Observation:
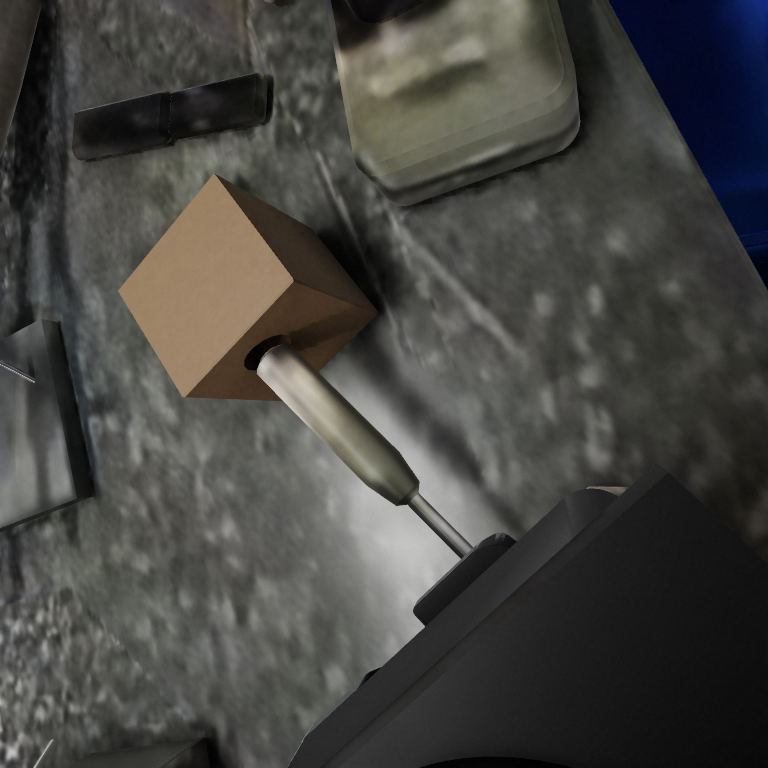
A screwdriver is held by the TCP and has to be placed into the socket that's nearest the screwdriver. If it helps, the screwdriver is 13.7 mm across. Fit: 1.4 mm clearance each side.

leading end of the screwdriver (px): (269, 355)
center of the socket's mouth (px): (267, 352)
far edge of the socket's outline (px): (274, 362)
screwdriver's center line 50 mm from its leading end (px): (382, 468)
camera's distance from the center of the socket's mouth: 18.1 cm
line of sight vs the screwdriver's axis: 67.7 deg
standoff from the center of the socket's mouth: 1.2 mm
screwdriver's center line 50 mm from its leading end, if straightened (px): (359, 485)
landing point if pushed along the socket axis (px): (268, 352)
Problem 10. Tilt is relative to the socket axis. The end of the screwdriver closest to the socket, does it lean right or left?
It leans left.
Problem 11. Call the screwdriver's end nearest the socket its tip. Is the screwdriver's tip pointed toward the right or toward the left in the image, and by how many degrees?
Toward the left, 9.6°
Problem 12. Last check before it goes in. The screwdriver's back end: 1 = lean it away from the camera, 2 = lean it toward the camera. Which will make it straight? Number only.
2
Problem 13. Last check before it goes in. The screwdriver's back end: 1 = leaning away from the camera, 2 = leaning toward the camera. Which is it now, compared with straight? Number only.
1
